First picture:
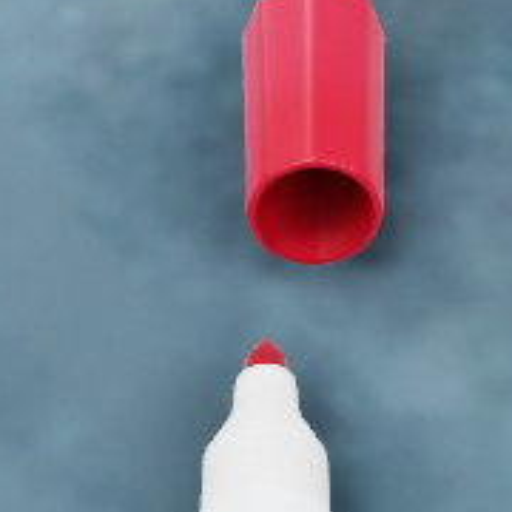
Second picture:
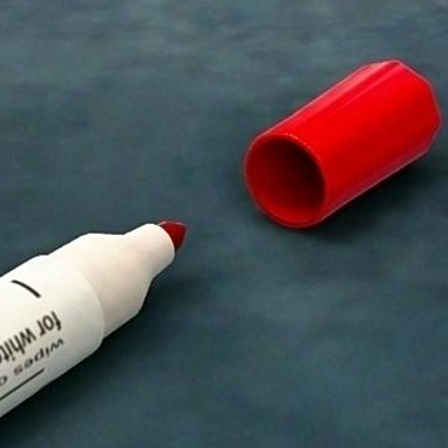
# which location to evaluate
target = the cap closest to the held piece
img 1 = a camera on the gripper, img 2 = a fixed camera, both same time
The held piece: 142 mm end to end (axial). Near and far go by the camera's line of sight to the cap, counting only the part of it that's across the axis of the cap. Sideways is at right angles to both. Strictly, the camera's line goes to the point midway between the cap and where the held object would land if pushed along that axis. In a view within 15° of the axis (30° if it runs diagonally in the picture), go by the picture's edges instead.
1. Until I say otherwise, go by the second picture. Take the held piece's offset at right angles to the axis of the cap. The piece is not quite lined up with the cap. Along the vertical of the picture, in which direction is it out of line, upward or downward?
Upward
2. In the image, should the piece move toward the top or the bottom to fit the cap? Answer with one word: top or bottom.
bottom
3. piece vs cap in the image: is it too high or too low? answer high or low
high
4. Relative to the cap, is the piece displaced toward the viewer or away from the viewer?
Away from the viewer
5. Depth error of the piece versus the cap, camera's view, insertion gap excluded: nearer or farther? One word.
farther
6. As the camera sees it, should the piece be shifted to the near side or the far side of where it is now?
the near side
